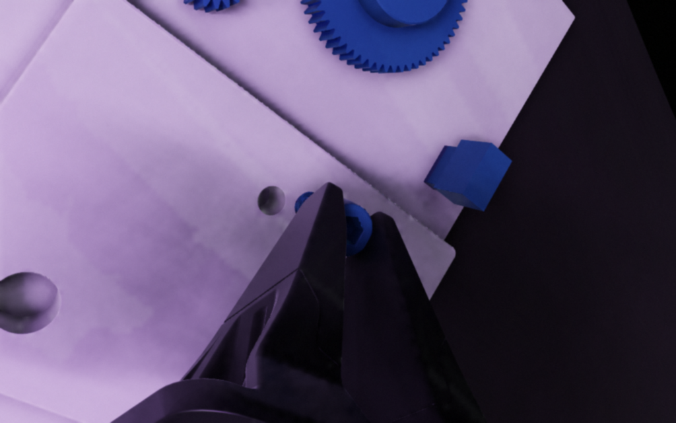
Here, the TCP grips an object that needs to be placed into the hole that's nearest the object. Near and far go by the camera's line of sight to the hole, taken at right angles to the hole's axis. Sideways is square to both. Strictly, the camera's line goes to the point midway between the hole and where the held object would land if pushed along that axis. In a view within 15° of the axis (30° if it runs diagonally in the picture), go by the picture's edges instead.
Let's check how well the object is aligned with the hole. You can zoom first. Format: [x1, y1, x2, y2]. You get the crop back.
[230, 130, 340, 240]
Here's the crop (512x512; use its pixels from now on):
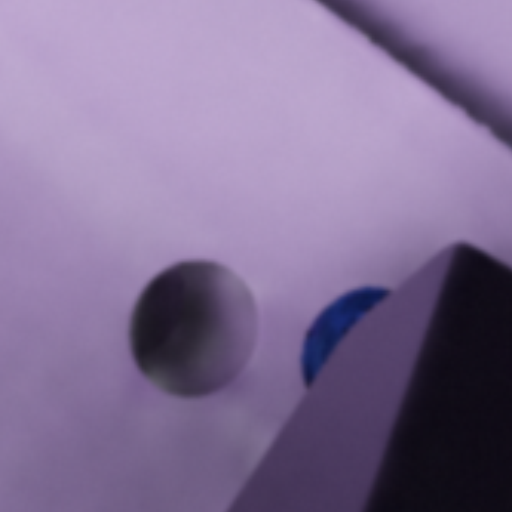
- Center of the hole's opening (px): (196, 329)
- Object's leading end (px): (364, 353)
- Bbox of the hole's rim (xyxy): [132, 262, 258, 395]
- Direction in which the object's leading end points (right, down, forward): [-0.38, -0.20, 0.90]
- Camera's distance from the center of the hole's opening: 18.5 cm
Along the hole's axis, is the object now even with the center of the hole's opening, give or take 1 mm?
No
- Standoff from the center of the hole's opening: 22 mm
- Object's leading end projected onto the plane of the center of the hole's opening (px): (225, 297)
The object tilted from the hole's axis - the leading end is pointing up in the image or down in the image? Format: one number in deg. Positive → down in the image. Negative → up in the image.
-3.3
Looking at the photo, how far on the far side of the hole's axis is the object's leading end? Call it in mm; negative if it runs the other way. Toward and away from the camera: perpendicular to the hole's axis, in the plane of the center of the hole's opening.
1
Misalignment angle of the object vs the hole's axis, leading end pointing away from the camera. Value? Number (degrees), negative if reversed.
3.9
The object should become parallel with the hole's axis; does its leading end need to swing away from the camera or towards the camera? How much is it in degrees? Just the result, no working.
Towards, 3.9°
